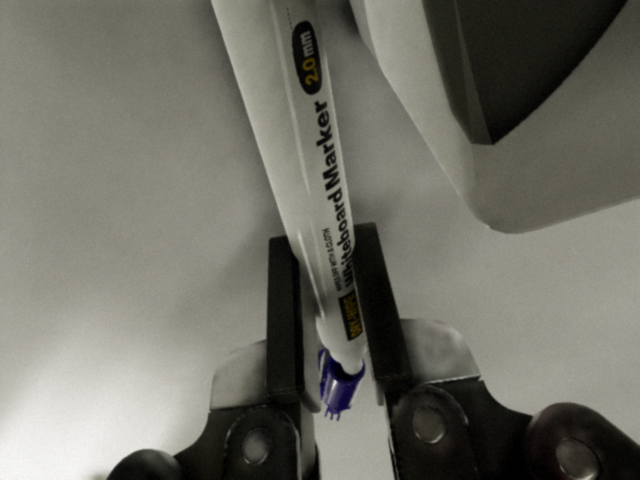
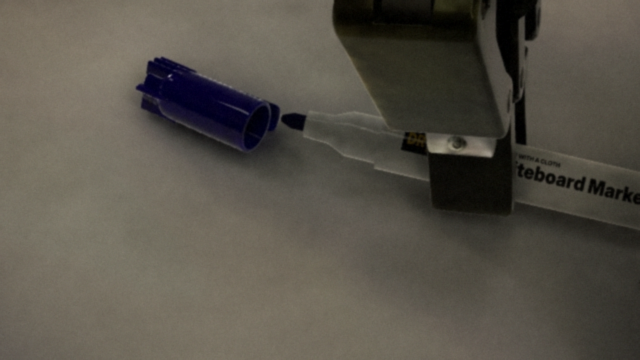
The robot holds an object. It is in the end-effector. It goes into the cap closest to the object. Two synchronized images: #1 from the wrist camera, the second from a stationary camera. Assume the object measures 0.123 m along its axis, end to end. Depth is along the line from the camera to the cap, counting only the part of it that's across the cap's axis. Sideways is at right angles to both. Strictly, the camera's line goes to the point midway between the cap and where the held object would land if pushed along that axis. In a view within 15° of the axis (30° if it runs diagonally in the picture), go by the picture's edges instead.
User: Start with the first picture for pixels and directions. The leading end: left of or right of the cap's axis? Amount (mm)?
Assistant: 4.0 mm right
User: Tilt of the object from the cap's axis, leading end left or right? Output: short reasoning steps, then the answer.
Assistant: Leading end at (354, 374)
50 mm back along its center line: (333, 286)
If it were straight, that would be at (385, 286)
The difference has a component of 49.2 px left
At about 3.8 px/mm, that's 49.2 / 3.8 = 12.9 mm
Its rear end leans asin(12.9 / 50) = 15° that way, so its leading end points right
So: Right
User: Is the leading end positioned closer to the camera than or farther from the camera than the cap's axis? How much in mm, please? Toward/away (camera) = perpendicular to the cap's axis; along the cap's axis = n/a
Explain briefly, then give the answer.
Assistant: The first picture: leading end at (354, 374), cap at (346, 365)
The second picture: leading end at (280, 117), cap at (256, 127)
Let g be the gap along the axis, d the offset away from the first picture's camera, and s the offset to the right in the first picture
s ≈ 4.0 mm
In the first picture it looks -2.1 mm out along the axis: 0.48 g + 0.88 d - 0.03 s = -2.1
In the second picture it looks 5.0 mm out along the axis: 0.91 g + 0.15 d - 0.4 s = 5.0
Solving: g = 8.4 mm, d = -6.8 mm
So: 6.8 mm closer
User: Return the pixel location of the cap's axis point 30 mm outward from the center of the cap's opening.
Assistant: (359, 322)
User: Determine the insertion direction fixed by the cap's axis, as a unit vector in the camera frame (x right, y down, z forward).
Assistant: [-0.09, 0.74, 0.67]
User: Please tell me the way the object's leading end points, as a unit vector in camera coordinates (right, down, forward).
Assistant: [0.18, 0.73, 0.65]
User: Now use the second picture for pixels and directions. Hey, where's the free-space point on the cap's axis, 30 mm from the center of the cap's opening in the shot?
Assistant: (348, 166)
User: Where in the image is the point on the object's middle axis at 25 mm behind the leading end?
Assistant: (368, 138)
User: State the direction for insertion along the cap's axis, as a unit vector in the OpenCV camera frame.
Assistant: [-0.86, -0.37, 0.36]
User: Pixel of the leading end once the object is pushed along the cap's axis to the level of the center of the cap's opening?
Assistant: (255, 107)
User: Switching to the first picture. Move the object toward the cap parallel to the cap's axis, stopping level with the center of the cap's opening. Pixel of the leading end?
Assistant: (351, 384)
